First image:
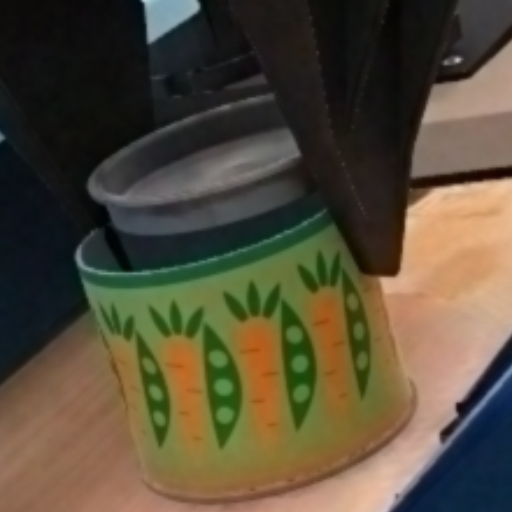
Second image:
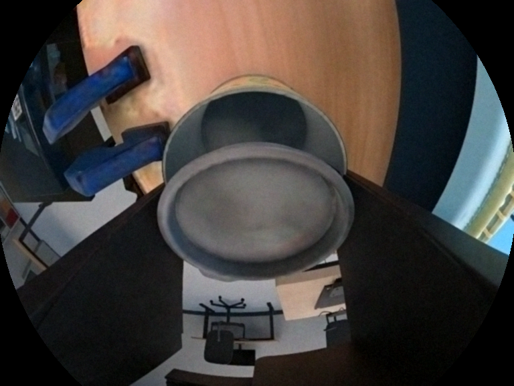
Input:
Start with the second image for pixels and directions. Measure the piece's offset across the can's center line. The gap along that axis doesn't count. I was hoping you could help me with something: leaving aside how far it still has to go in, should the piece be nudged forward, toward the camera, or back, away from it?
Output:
forward
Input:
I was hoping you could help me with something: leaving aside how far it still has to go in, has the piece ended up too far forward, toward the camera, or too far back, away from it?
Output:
back
